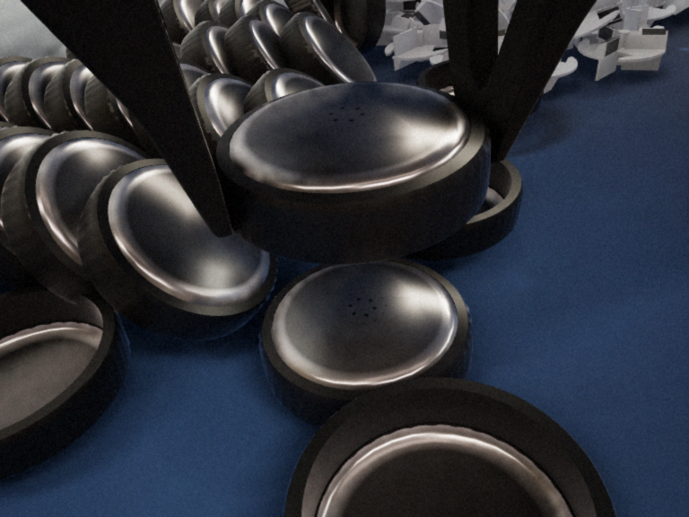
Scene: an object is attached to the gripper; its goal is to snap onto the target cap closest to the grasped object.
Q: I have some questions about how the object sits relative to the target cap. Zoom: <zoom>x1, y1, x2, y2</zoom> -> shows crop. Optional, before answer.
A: <zoom>140, 50, 510, 420</zoom>
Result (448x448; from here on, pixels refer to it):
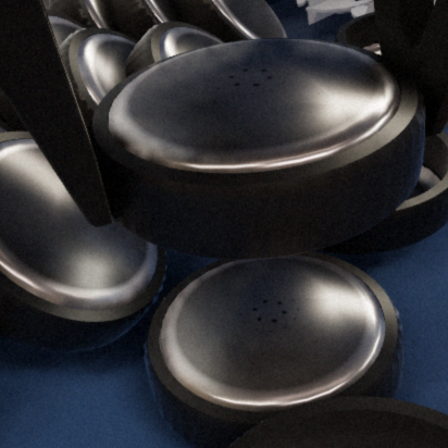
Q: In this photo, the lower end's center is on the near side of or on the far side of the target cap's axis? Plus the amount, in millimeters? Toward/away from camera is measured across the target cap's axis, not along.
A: 2 mm to the near side
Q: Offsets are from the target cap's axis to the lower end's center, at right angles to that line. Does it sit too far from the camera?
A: No.
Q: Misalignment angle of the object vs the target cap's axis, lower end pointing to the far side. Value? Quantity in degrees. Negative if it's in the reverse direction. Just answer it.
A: 1
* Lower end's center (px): (258, 162)
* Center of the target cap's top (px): (269, 310)
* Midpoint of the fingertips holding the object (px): (263, 163)
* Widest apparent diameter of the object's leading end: 321 px
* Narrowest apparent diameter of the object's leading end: 167 px
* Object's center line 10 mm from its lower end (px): (254, 112)
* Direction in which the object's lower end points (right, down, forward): [0.09, 0.78, 0.61]
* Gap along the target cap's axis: 38 mm
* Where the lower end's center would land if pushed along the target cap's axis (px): (274, 315)
